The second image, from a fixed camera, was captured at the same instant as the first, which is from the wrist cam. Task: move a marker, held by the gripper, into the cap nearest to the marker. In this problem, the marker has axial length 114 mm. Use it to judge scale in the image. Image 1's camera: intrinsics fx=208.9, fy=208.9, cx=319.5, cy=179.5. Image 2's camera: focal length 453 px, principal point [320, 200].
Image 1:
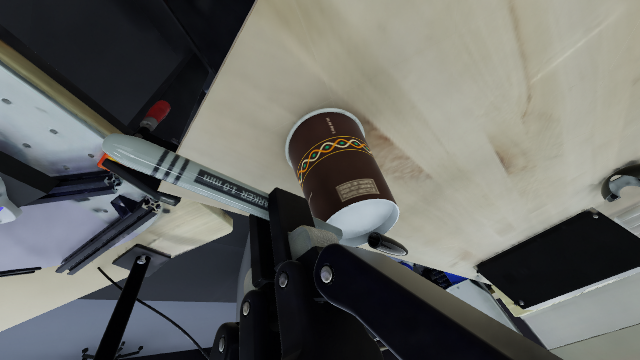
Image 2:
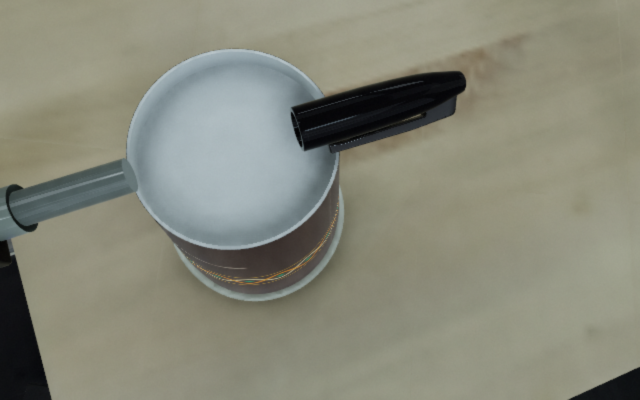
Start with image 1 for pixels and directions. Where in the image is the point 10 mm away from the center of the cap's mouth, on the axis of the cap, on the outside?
[366, 236]

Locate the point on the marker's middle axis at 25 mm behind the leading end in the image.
[307, 222]

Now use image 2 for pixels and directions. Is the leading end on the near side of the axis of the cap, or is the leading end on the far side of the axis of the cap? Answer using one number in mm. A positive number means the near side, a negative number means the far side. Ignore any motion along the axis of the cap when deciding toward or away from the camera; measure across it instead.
7.0

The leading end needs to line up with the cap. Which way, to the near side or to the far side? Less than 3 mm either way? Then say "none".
far side

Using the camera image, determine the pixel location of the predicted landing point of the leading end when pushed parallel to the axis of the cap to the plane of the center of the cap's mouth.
[298, 125]

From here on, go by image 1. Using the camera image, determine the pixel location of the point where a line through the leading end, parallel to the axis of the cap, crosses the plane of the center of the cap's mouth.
[376, 248]

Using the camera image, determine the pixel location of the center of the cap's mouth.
[374, 239]

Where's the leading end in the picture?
[337, 235]

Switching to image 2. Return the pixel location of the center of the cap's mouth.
[296, 129]

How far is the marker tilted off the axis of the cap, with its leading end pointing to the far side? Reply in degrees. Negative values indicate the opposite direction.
-2.6

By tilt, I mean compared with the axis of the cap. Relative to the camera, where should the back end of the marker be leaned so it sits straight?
Toward the camera

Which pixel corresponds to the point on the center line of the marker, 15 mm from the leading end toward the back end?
[70, 193]

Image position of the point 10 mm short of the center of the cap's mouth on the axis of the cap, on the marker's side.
[262, 140]

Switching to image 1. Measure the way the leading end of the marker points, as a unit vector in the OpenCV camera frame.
[0.72, 0.42, 0.55]

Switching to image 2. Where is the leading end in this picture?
[130, 175]

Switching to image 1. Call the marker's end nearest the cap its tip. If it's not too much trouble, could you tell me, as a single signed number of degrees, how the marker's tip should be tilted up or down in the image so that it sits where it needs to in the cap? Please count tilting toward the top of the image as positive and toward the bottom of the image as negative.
+2.0°

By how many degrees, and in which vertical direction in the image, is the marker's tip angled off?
2.0° down
